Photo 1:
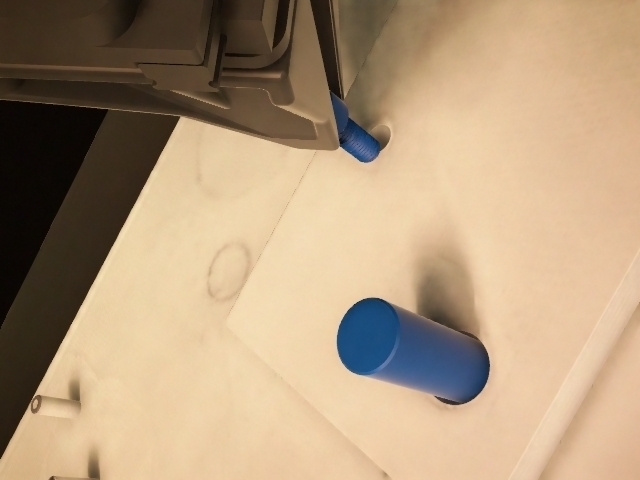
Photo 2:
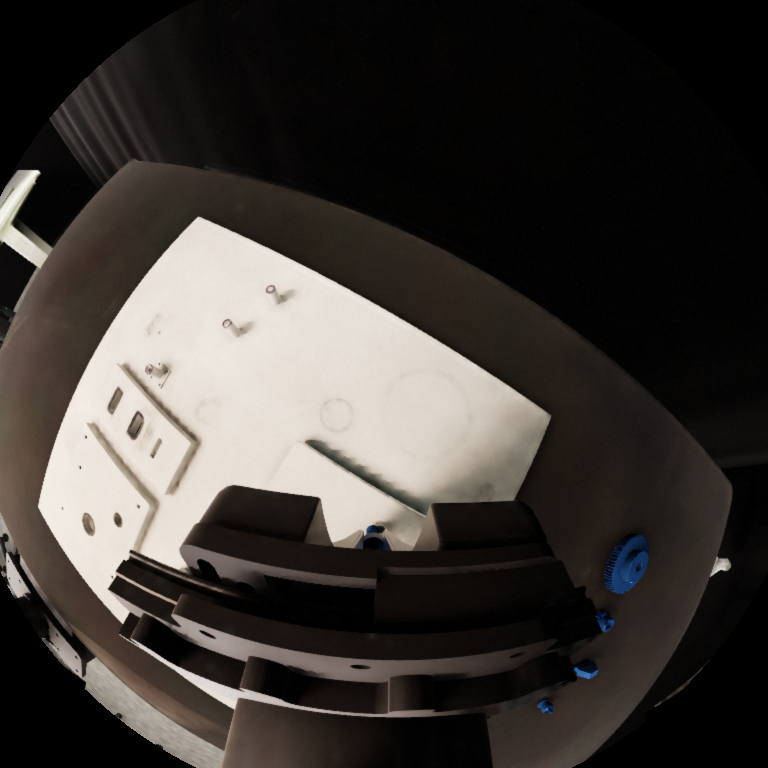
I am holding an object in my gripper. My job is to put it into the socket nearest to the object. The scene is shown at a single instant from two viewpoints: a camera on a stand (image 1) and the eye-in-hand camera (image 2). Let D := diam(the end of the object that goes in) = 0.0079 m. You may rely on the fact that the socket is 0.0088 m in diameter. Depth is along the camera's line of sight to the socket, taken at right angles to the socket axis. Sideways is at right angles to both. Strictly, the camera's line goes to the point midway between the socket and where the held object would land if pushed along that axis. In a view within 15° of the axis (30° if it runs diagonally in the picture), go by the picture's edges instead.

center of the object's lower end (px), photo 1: (368, 151)
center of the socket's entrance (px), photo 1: (377, 138)
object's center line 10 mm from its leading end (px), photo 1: (350, 136)
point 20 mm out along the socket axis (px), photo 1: (335, 107)
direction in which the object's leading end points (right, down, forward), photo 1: [0.58, 0.30, 0.75]
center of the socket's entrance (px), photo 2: (379, 532)
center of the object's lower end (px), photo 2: (372, 530)
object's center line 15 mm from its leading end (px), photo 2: (373, 539)
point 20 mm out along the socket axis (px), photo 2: (381, 541)
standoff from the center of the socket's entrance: 1.6 mm
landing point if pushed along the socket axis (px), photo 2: (372, 529)
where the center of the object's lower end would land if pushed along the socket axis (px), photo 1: (372, 153)
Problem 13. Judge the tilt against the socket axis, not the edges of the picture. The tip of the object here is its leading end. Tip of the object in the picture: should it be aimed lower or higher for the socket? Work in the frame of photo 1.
higher
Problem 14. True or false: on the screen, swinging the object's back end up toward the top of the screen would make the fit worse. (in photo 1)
True
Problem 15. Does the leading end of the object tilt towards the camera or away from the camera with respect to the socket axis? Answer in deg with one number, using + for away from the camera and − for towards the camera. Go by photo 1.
+4
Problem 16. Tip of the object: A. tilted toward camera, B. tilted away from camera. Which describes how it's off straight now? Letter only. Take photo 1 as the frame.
B
